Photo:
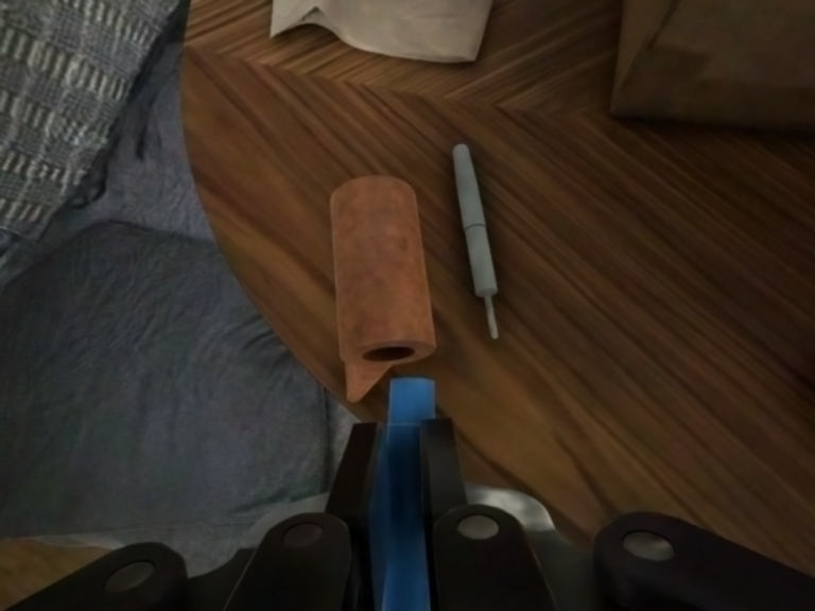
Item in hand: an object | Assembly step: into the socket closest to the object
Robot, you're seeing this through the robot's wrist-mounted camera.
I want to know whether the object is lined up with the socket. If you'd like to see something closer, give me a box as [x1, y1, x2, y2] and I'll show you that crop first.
[280, 310, 560, 590]
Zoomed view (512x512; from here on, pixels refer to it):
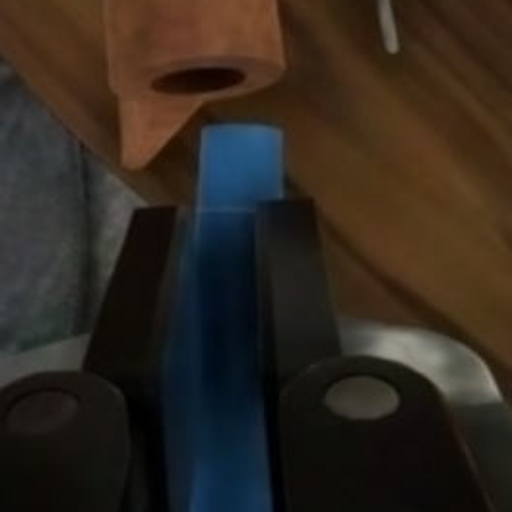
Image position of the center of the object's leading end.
[241, 129]
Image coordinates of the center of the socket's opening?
[198, 81]
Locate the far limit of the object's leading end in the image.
[241, 134]
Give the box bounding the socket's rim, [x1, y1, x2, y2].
[148, 67, 246, 94]
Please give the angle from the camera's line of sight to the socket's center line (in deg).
75
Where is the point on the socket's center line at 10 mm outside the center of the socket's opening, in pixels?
[205, 155]
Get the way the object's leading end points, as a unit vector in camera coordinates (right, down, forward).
[0.03, -0.96, 0.28]
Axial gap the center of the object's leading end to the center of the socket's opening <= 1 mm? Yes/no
no
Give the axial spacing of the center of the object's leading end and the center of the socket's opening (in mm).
8
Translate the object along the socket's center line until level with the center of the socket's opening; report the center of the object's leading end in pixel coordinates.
[235, 71]
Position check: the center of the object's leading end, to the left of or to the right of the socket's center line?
right
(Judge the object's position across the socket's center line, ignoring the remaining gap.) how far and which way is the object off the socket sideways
5 mm right
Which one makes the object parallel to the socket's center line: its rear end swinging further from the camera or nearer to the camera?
nearer
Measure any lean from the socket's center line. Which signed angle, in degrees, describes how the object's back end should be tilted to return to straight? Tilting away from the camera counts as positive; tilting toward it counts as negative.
-4°
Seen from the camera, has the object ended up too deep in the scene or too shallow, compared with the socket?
Too shallow
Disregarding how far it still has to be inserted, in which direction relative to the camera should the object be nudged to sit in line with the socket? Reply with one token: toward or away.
away
